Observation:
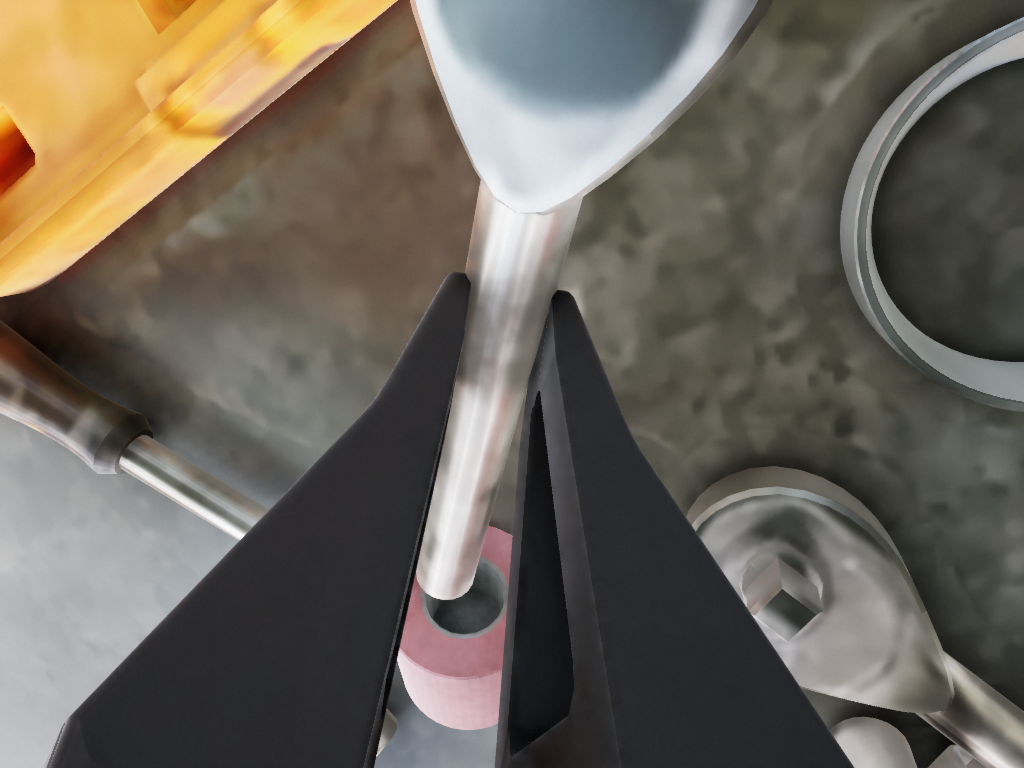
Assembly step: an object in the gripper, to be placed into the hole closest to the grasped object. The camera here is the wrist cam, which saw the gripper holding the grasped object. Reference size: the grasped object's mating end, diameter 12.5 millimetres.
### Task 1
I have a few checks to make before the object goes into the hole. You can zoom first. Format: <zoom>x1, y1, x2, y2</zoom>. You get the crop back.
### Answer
<zoom>330, 440, 580, 690</zoom>
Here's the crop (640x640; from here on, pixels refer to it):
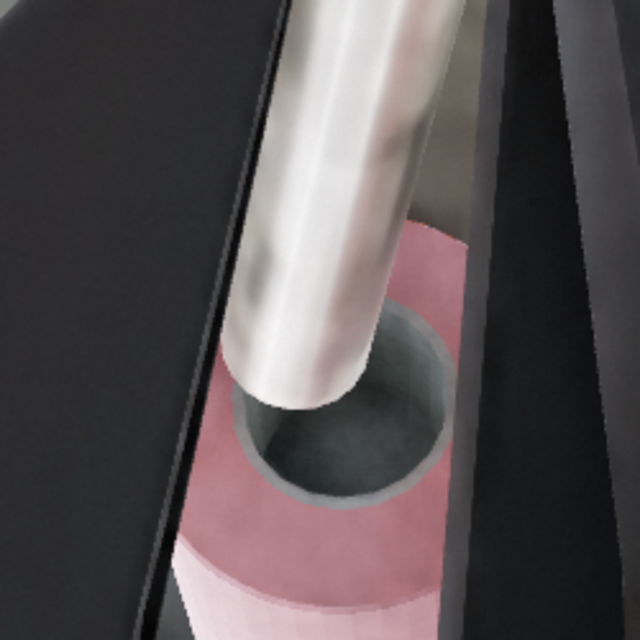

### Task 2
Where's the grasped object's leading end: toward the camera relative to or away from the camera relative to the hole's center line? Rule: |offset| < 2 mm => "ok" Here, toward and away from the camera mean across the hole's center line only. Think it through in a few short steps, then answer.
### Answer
Leading end at (293, 351), hole at (345, 396)
Gap along the axis ≈ 8.5 mm
Pushed straight in, it lands at (298, 393)
Its miss has a component of 10.5 px away from the camera
Scale that way ≈ 10.66 px/mm
Offset = 10.5 / 10.66 = 1.0 mm
So: ok

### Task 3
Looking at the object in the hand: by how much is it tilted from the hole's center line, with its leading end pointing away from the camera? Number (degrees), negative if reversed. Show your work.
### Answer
Leading end at (293, 351)
30 mm back along its center line: (341, 137)
If it were straight, that would be at (268, 175)
The difference has a component of 32.2 px away from the camera
At about 11.74 px/mm, that's 32.2 / 11.74 = 2.7 mm
Its tail end leans asin(2.7 / 30) = 5° that way, so its leading end points toward the camera
So: -5

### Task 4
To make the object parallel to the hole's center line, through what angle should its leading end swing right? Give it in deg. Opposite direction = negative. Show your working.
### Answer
Leading end at (293, 351)
30 mm back along its center line: (341, 137)
If it were straight, that would be at (268, 175)
The difference has a component of 77.3 px right
At about 13.56 px/mm, that's 77.3 / 13.56 = 5.7 mm
Its tail end leans asin(5.7 / 30) = 11° that way, so its leading end points left
So: +11

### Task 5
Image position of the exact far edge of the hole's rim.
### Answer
(334, 303)

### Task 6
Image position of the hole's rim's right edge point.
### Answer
(447, 381)

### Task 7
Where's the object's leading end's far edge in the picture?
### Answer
(284, 288)

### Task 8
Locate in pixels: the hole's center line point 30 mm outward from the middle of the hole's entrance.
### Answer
(330, 234)

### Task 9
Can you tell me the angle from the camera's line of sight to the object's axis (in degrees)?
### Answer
32°

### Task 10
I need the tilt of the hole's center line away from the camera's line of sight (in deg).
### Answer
24°
